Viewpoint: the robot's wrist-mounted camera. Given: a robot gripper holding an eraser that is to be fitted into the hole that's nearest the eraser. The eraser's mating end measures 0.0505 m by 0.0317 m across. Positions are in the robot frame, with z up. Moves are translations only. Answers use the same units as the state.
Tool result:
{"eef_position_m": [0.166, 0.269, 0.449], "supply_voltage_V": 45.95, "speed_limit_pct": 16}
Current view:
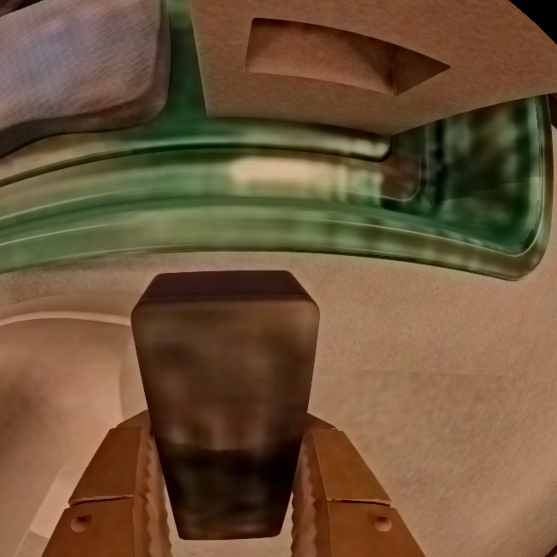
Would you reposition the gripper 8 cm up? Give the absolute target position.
[0.166, 0.269, 0.529]
